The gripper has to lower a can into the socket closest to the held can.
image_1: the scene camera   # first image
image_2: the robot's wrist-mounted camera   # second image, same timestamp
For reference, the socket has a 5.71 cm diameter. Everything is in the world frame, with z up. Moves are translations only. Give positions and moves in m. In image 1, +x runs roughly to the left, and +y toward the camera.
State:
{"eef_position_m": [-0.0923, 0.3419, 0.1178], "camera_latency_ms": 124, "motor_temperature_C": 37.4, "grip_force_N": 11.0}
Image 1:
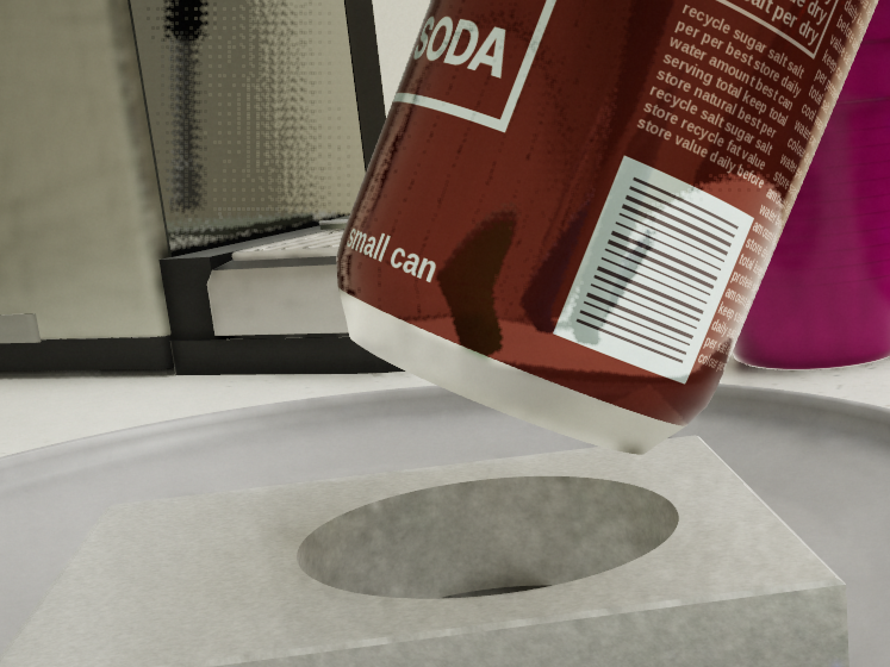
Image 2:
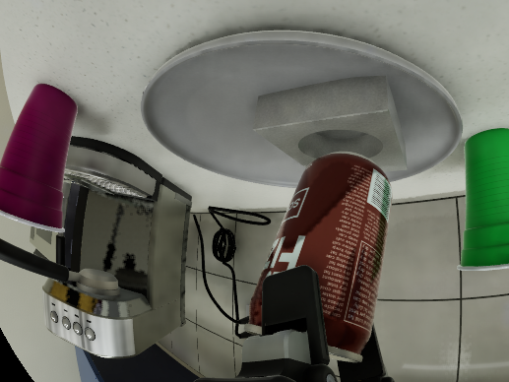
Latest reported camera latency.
124 ms

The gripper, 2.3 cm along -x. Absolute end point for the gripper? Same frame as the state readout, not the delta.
[-0.1153, 0.3419, 0.1178]
